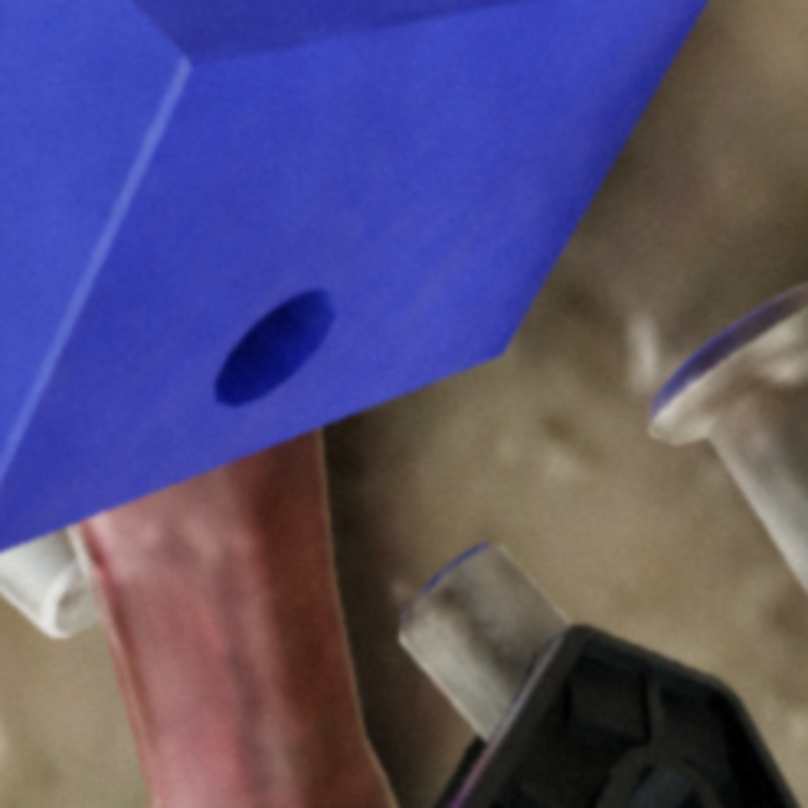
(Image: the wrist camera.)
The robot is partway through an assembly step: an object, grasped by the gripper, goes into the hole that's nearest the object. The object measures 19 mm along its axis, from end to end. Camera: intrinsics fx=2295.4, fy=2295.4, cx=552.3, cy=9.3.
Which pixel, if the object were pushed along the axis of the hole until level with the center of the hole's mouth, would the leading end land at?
[258, 383]
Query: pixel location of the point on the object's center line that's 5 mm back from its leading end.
[490, 637]
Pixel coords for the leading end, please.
[445, 586]
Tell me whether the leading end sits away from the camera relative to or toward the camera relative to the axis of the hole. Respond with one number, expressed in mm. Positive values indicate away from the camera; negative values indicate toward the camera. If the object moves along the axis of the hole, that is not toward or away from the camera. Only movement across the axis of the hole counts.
2.5
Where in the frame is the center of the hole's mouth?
[276, 348]
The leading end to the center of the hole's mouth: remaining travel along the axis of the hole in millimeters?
21.9 mm
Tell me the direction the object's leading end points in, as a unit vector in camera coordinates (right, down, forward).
[-0.66, -0.64, 0.39]
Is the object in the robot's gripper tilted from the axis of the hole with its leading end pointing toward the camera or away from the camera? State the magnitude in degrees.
toward, 2.4°
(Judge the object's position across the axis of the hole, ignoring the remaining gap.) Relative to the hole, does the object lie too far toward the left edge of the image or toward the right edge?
It lies too far toward the left edge.
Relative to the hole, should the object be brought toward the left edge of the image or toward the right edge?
It should be brought toward the right edge.
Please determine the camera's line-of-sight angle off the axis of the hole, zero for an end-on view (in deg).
66.2°
